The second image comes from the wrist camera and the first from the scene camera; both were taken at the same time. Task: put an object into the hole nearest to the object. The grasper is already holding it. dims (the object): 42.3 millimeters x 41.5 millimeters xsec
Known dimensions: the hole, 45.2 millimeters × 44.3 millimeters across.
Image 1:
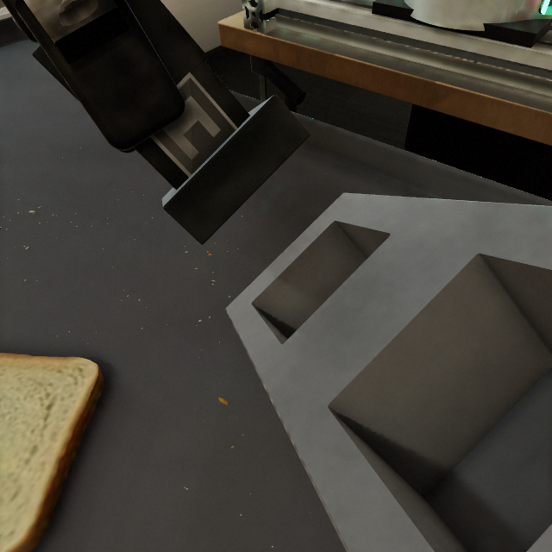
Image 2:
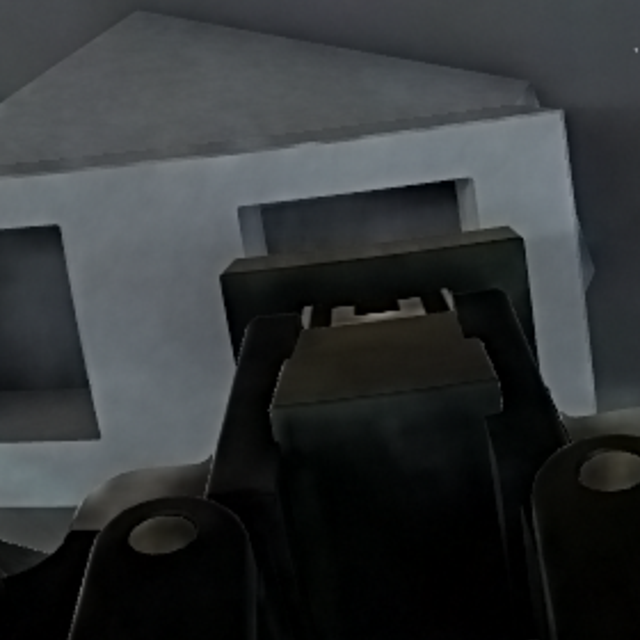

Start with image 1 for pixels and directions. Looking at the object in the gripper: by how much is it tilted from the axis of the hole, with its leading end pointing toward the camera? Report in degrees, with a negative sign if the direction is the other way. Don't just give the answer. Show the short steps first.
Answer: If it were straight, the object would be seen about 82° from end-on
It's seen about 82° from end-on
Its tail end leans 82 - 82 = 0°
So: 0
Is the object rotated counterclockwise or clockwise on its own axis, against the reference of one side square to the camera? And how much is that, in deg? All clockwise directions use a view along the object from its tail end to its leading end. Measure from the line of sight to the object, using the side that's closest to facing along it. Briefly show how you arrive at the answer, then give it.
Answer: Across its leading end, its midline runs from (196, 236) to (291, 140)
Square to the camera, that would run from (196, 234) to (292, 139)
So it's rolled about 7° counterclockwise
So: Counterclockwise, 7 degrees
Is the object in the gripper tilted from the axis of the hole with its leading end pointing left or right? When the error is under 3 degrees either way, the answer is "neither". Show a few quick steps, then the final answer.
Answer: Leading end at (243, 188)
50 mm back along its center line: (115, 52)
If it were straight, that would be at (118, 49)
The difference has a component of 4.0 px left
At about 3.72 px/mm, that's 4.0 / 3.72 = 1.1 mm
Its tail end leans asin(1.1 / 50) = 1° that way, so its leading end points right
So: neither
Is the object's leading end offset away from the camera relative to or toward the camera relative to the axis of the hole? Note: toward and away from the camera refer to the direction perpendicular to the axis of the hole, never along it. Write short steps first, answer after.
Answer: Image 1: leading end at (243, 188), hole at (312, 273)
Image 2: leading end at (390, 373), hole at (371, 306)
Let g be the gap along the axis, d the offset away from image 1's camera, and s the offset to the right in image 1
s ≈ 2.2 mm
In image 1 it looks 33.4 mm out along the axis: 0.93 g + 0.37 d = 33.4
In image 2 it looks 1.8 mm across the axis (right is positive): 1.0 d - 0.07 s = 1.8
Solving: g = 35.1 mm, d = 2.0 mm
So: Away
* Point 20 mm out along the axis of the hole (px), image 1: (272, 229)
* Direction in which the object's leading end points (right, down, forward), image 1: [0.67, 0.67, 0.33]
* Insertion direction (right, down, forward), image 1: [0.66, 0.68, 0.32]
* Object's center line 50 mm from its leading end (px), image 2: (405, 511)
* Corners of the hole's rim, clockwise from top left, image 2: (237, 206), (475, 176), (502, 396), (273, 427)
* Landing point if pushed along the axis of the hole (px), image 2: (382, 317)
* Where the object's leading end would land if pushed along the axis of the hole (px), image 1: (315, 267)
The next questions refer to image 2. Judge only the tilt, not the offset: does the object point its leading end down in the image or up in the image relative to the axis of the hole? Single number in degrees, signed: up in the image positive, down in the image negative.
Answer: -1
